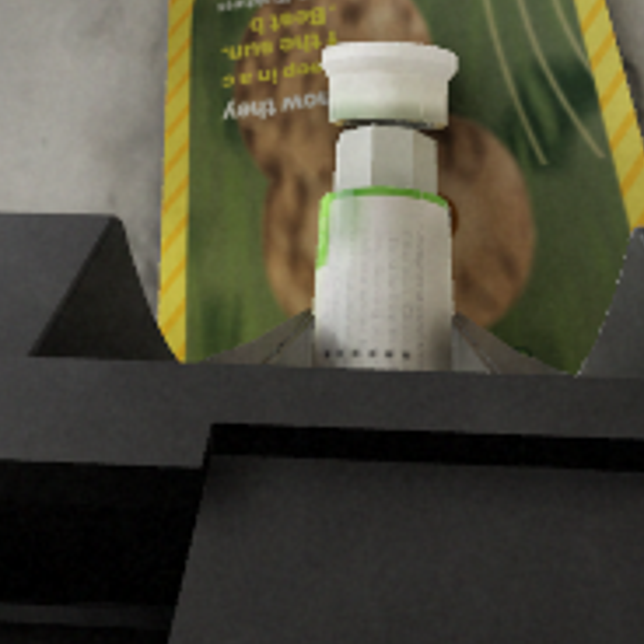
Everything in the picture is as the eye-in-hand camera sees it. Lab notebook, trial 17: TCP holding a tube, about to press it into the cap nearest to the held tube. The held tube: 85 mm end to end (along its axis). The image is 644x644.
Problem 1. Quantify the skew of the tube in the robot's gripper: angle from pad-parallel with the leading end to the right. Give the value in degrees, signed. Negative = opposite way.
0
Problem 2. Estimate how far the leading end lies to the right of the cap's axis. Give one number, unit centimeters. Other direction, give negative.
-0.03
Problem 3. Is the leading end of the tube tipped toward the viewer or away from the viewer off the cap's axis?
away
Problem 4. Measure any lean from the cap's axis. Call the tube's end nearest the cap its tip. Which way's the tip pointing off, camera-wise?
Away from the camera.
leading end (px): (385, 143)
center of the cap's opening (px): (387, 124)
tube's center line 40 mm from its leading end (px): (382, 342)
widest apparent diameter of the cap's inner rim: 102 px
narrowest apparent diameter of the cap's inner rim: 9 px
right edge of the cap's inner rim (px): (439, 126)
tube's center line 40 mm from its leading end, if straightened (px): (380, 340)
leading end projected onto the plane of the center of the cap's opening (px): (386, 122)
